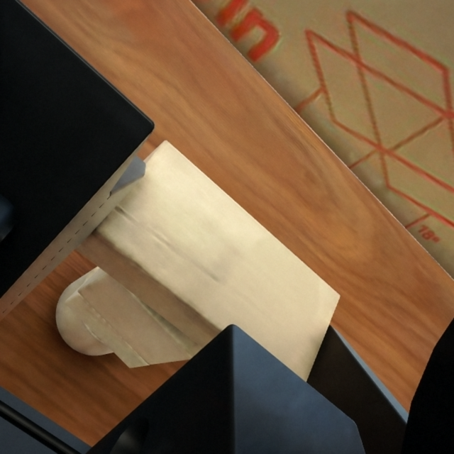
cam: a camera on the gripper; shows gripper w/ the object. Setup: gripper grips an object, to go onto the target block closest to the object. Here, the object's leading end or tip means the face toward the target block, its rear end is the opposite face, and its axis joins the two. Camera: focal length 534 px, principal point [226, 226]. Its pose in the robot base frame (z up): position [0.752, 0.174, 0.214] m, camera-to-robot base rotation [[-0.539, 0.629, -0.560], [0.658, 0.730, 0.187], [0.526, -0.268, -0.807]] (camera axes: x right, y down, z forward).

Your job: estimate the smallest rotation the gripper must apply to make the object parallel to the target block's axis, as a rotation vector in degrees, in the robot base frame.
[0, 1, 0]
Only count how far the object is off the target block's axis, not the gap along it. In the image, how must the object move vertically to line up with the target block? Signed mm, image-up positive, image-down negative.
+2.4 mm
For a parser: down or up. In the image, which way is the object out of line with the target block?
down
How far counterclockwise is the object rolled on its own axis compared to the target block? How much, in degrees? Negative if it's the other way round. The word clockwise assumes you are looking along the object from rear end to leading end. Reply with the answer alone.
+8.1
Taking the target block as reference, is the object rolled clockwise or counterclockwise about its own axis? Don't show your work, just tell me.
Counterclockwise
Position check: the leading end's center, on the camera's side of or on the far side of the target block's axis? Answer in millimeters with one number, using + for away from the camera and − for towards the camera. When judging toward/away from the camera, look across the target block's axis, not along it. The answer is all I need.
+1.8
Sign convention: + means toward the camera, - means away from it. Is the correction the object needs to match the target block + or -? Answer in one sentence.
The correction is +.
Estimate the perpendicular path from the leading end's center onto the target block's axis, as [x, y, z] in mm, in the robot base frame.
[0.6, -2.9, 0.0]
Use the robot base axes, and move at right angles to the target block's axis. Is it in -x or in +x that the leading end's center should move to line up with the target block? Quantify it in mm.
0.6 mm +x
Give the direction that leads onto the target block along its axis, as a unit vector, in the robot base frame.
[0.00, 0.00, -1.00]
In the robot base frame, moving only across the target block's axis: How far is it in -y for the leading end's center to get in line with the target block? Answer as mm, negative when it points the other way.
+2.9
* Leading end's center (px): [203, 280]
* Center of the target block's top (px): [189, 275]
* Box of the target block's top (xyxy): [109, 196, 258, 361]
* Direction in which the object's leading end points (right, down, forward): [-0.53, 0.28, 0.80]
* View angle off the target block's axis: 30.4°
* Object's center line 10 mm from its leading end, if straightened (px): [224, 272]
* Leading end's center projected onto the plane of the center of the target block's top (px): [198, 281]
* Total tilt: 1.2°
